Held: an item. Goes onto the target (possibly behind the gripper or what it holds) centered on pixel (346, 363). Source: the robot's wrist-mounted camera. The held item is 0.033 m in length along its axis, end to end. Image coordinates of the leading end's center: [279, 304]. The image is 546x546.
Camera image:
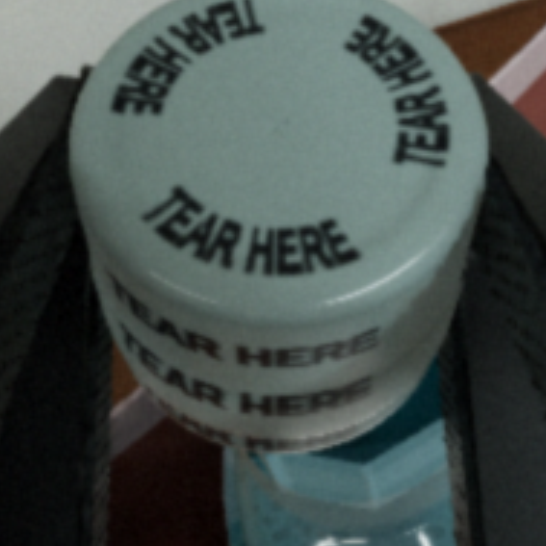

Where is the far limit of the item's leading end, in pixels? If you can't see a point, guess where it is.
[248, 172]

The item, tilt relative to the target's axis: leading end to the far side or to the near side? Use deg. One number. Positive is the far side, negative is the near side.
7

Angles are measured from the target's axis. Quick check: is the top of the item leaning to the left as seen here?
No.

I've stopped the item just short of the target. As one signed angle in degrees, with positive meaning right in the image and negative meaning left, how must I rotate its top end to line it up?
-7°

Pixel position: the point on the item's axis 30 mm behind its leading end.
[278, 141]

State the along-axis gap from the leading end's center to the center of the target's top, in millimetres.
10.4 mm

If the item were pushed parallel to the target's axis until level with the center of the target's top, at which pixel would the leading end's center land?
[293, 351]

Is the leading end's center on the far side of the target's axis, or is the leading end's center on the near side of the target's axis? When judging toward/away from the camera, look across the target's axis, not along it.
far side

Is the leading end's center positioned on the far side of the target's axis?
yes

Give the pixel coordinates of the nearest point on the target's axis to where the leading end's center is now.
[336, 317]

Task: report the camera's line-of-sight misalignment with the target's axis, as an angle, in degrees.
27°

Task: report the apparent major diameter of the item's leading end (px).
324 px

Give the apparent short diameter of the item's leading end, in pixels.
285 px

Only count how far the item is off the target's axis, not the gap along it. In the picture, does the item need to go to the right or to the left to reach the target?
It needs to go to the right.

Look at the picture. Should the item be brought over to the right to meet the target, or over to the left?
right
